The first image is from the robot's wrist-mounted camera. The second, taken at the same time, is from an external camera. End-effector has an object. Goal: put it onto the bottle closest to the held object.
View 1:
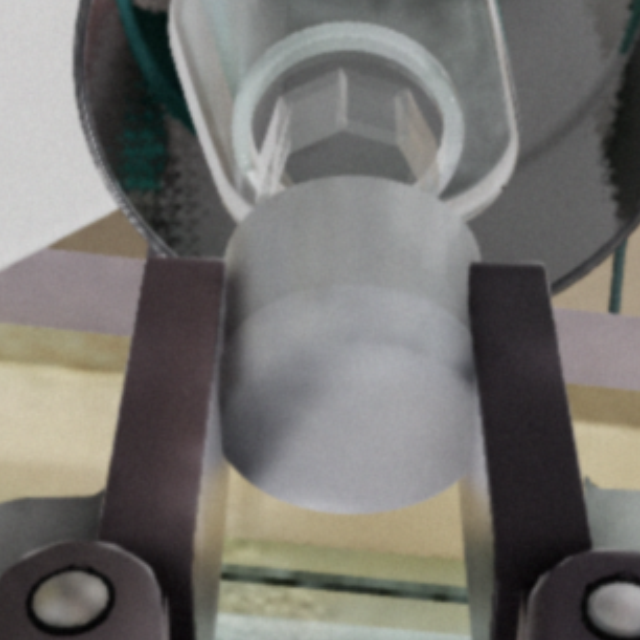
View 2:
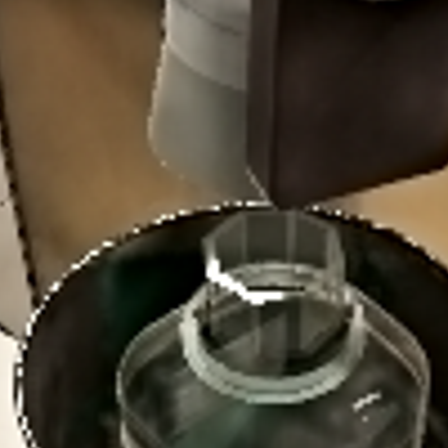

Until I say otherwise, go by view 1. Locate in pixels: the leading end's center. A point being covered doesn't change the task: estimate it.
(352, 268)

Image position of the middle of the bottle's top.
(348, 199)

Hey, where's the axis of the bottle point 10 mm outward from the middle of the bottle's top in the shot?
(348, 254)

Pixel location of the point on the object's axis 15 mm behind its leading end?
(352, 396)

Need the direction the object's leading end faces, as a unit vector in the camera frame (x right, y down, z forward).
[-0.01, -0.73, 0.68]

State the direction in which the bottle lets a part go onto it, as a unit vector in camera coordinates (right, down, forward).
[-0.02, -0.57, 0.82]

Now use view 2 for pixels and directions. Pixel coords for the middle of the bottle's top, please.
(273, 251)

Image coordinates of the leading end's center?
(248, 145)

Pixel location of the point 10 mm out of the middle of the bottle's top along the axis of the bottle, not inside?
(272, 187)

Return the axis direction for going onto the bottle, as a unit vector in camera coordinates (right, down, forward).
[0.06, 0.76, 0.64]

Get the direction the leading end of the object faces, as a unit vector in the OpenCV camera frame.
[-0.14, 0.80, 0.58]

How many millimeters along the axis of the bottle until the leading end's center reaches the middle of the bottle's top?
17 mm

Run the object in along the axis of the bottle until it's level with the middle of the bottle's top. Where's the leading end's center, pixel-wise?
(251, 255)

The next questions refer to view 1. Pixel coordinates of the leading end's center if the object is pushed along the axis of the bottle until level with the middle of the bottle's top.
(352, 174)

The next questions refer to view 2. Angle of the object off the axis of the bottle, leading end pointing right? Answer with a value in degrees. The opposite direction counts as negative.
-11

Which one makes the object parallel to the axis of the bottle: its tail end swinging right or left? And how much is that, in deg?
Left, 11 degrees

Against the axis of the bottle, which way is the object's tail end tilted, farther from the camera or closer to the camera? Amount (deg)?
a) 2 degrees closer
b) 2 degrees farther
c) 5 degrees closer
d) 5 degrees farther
d

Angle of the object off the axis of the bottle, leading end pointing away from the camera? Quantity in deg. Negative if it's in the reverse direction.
-5
